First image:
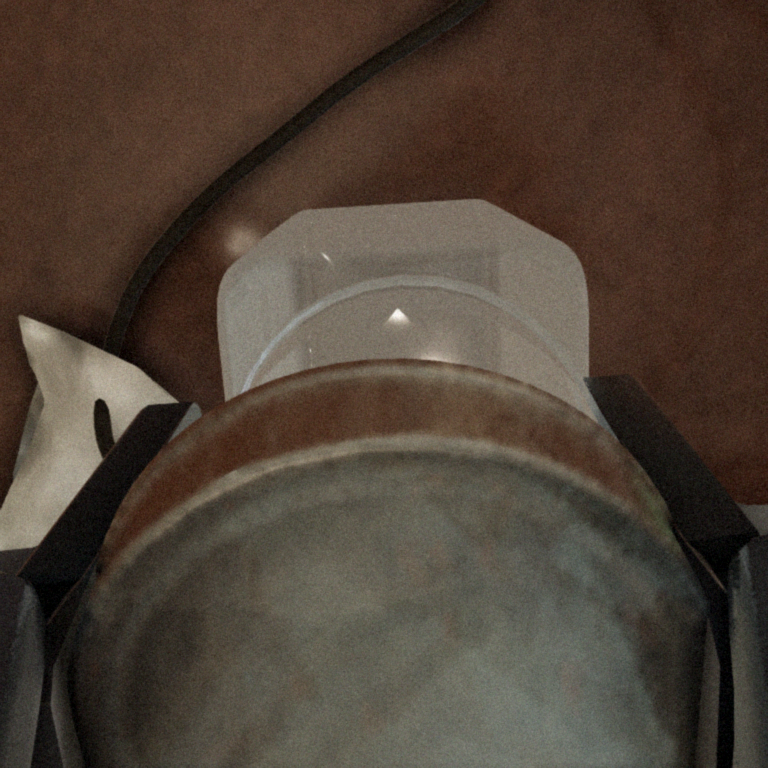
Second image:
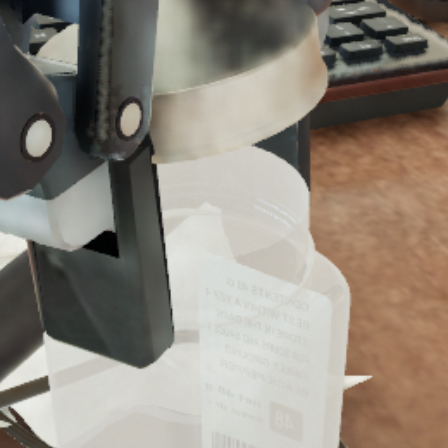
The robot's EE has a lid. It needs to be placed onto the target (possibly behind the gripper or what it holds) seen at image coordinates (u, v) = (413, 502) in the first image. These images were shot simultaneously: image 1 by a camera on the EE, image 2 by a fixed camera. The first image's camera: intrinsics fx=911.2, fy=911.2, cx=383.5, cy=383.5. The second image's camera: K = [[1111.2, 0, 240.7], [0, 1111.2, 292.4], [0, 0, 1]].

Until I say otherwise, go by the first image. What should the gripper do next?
Swing the lid's tail end 11° to the near side, pivoting on its leading end. Shift the lid 4.0 mm to the near side. Then slide it straight on.
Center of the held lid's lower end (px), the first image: (391, 623)
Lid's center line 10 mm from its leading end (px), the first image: (393, 722)
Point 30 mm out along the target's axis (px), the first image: (417, 690)
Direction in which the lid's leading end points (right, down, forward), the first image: [-0.01, -0.43, 0.90]
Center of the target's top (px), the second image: (199, 193)
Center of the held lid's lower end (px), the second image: (185, 100)
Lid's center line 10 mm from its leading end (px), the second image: (173, 39)
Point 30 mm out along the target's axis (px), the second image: (199, 19)
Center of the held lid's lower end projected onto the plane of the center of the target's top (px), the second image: (186, 180)
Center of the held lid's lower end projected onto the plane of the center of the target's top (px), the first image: (393, 542)
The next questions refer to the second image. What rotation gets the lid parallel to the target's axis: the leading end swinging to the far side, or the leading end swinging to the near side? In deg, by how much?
Far side, 5°
